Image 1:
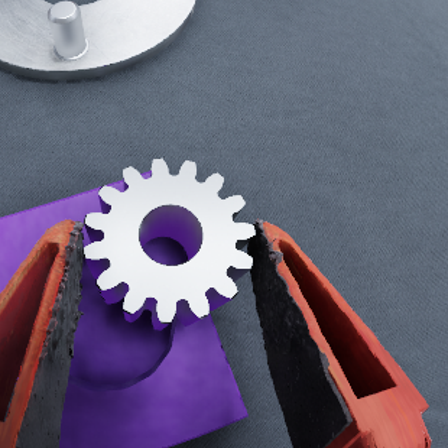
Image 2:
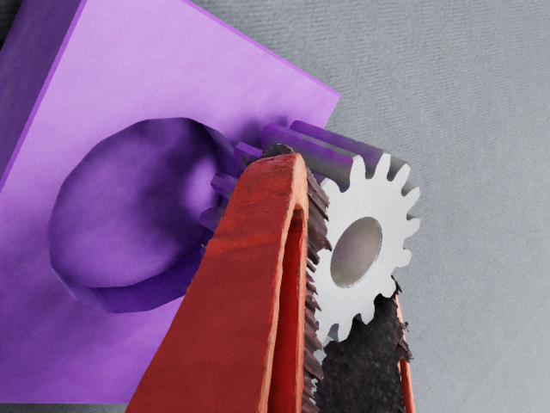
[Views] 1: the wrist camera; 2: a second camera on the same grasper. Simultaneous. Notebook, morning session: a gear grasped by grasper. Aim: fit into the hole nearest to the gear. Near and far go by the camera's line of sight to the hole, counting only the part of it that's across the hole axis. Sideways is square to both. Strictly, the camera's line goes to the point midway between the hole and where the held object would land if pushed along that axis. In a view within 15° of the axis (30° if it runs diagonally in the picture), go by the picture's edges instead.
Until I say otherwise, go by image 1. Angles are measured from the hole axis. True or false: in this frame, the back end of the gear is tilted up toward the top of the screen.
True
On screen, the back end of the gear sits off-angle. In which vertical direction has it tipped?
Up
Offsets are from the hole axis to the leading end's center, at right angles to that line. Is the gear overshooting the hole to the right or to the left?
right
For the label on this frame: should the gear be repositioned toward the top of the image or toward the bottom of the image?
Bottom
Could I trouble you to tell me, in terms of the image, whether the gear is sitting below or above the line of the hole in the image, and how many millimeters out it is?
Above, 18.7 mm
